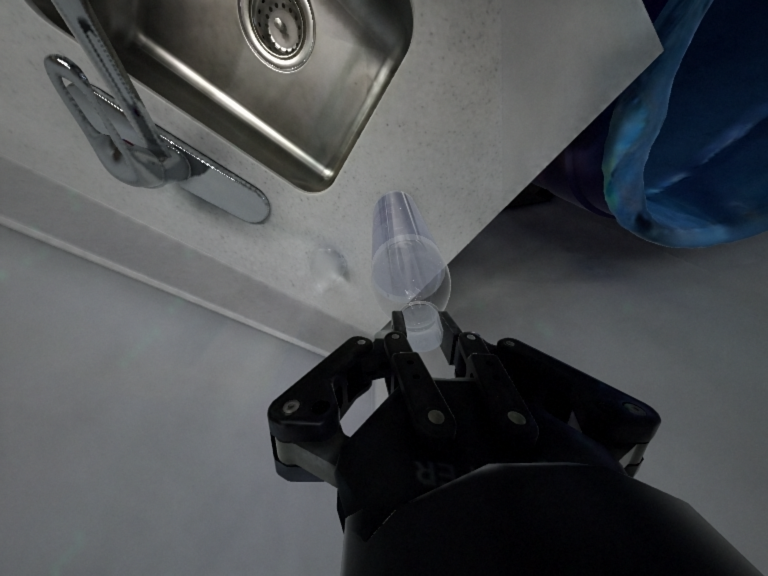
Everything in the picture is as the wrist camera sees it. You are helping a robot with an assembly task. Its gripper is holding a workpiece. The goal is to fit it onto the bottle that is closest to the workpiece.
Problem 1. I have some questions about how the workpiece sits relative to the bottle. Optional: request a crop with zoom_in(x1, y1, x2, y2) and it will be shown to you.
zoom_in(380, 270, 480, 370)
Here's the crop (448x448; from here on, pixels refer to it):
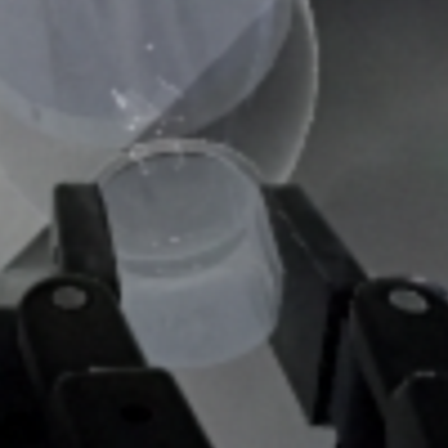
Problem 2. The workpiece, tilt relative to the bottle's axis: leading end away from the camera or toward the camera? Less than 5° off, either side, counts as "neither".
neither
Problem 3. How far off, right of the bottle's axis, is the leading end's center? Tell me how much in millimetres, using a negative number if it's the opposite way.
0.3
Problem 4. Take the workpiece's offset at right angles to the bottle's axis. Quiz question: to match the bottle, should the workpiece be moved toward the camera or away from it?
Away from it
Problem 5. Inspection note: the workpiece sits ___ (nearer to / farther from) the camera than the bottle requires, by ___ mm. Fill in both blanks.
Nearer to, 1.7 mm
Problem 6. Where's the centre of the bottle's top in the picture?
(172, 224)
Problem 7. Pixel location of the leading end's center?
(174, 224)
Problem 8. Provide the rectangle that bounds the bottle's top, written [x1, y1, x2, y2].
[73, 146, 272, 294]
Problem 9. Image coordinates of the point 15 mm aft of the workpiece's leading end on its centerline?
(187, 294)
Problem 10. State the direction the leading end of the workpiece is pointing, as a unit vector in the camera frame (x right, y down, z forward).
[-0.01, -0.59, 0.81]
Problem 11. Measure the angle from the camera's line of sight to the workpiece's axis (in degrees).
45°
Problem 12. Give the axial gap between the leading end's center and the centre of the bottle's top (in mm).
1.9 mm
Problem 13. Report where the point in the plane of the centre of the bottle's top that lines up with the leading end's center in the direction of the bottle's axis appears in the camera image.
(172, 216)
